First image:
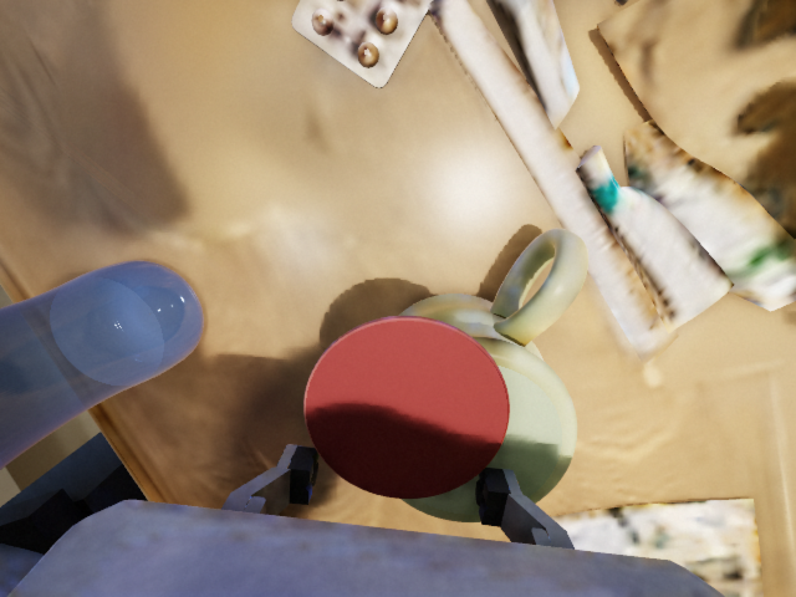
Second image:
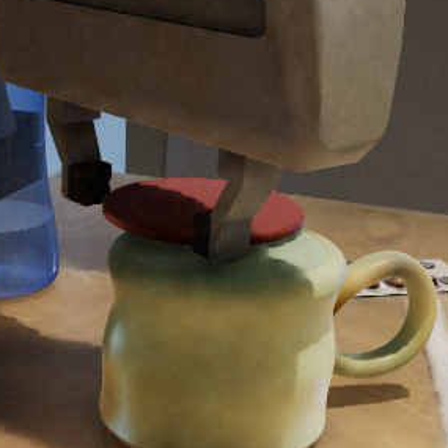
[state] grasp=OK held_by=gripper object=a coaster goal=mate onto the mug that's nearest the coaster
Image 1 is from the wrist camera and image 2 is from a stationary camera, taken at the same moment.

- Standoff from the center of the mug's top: 3.3 mm
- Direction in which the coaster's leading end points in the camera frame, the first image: [0.03, -0.27, 0.96]
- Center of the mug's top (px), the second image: (226, 245)
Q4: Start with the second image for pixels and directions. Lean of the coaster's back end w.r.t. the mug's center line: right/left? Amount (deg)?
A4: Right, 1.0°
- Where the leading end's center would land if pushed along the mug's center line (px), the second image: (201, 220)
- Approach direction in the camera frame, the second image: [-0.01, 0.87, 0.49]
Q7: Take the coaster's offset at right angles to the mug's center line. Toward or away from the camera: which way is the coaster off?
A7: Away from the camera
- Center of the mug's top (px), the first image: (470, 443)
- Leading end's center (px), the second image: (202, 213)
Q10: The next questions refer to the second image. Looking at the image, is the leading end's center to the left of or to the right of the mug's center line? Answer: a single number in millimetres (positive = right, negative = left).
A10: -11.7
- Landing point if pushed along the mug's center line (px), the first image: (406, 406)
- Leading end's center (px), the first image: (406, 410)
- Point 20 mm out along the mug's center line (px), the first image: (477, 475)
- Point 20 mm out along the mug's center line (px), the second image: (230, 198)
